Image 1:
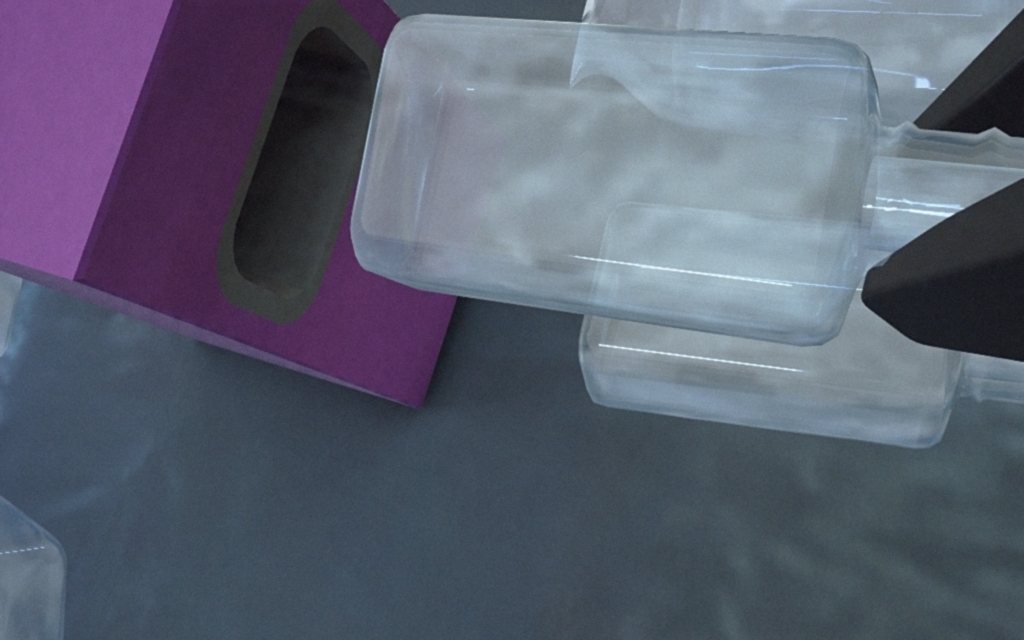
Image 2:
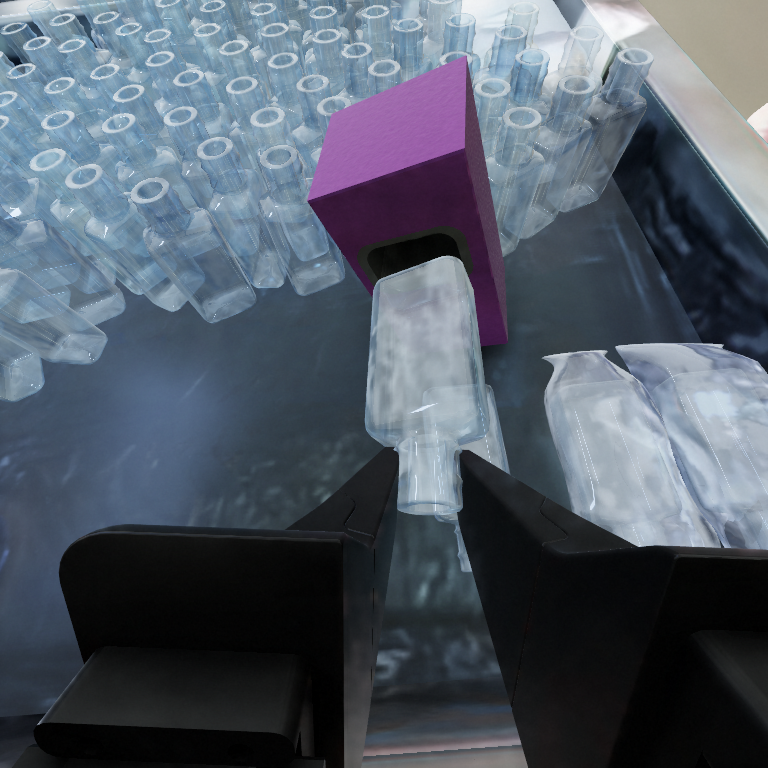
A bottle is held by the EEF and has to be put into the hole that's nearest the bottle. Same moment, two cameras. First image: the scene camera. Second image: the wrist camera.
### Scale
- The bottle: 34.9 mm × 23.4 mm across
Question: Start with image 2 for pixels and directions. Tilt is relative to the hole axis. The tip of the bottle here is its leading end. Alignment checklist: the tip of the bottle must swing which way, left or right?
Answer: right
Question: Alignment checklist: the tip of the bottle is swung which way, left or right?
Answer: left
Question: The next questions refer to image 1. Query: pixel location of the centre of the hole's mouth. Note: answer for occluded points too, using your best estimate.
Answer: x=307, y=166
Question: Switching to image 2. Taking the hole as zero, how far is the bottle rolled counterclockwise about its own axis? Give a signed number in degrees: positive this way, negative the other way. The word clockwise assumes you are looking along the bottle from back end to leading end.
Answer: 4
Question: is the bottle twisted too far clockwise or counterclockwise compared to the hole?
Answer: counterclockwise
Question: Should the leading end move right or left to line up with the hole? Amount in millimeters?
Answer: Left, 3.7 mm
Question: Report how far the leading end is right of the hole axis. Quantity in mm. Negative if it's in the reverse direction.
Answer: 3.7
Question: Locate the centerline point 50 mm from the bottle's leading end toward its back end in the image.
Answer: x=425, y=403
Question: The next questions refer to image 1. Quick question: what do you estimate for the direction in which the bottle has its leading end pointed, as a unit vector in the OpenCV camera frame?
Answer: [-0.92, -0.14, 0.37]
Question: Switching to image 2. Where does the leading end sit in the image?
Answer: x=422, y=286
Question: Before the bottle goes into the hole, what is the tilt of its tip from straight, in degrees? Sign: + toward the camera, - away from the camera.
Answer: -5°
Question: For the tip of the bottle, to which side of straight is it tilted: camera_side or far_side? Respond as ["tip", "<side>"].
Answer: ["tip", "far_side"]
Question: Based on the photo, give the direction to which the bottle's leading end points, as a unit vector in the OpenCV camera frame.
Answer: [0.03, -0.86, 0.51]
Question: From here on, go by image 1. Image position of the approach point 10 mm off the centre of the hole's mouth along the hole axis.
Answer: x=370, y=181
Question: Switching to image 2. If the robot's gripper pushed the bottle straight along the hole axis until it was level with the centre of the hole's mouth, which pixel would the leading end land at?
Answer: x=424, y=259
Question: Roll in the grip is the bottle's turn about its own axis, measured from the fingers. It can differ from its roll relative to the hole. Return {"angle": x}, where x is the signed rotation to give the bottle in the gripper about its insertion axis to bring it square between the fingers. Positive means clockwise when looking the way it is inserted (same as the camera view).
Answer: {"angle": 27}
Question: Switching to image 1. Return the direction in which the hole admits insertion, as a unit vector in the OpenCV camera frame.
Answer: [-0.91, -0.25, 0.33]
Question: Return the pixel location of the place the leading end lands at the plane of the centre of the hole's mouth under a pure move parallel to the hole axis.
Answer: x=313, y=132
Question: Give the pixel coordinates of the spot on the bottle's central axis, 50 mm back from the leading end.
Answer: x=765, y=191
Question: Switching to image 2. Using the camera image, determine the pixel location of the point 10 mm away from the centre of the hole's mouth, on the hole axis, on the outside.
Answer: x=413, y=283
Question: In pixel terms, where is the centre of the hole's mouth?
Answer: x=414, y=264
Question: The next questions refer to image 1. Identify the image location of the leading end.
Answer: x=398, y=152
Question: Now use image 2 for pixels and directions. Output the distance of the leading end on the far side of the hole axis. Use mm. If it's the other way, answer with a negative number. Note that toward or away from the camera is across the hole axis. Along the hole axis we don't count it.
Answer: -3.0
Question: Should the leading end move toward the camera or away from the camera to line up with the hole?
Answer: Away
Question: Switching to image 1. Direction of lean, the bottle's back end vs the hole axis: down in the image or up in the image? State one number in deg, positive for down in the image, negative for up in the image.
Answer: -7
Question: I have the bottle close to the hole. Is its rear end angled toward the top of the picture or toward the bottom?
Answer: Top
